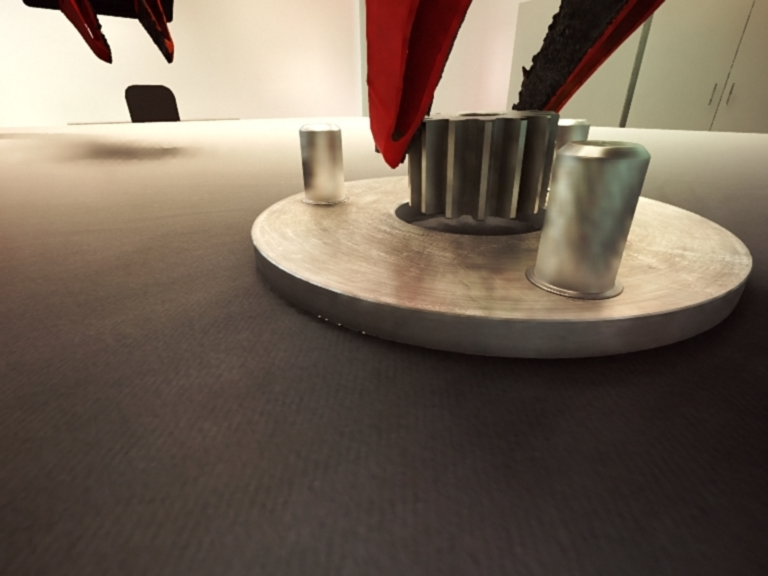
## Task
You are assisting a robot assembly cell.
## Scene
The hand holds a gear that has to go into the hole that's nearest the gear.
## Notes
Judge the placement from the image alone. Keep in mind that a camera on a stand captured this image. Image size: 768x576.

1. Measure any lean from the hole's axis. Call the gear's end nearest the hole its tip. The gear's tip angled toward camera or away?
away
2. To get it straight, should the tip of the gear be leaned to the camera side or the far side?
Lean it 2° to the camera side.
